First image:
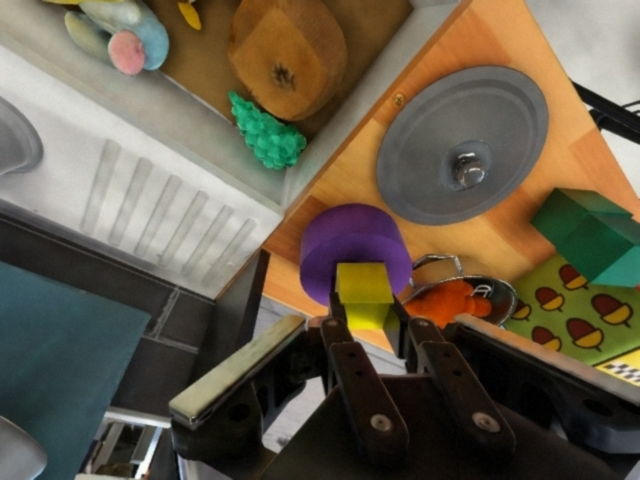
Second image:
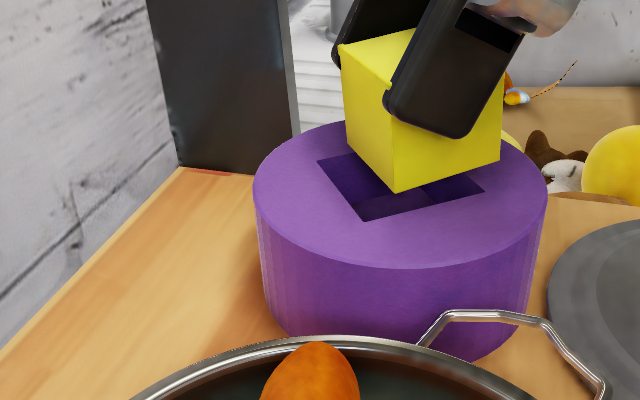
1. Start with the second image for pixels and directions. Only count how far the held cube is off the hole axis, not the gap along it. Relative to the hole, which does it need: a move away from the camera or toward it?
toward

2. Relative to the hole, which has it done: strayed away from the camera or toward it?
away

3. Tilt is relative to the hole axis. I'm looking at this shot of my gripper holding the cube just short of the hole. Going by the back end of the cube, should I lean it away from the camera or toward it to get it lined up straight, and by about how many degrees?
Away from the camera, 3°

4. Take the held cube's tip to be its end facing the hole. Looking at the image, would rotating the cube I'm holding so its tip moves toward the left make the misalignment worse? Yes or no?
No

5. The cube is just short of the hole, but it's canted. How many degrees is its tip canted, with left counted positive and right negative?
-4°

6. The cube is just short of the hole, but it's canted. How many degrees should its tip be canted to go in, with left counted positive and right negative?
+4°

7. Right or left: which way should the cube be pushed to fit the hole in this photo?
It should be pushed to the left.
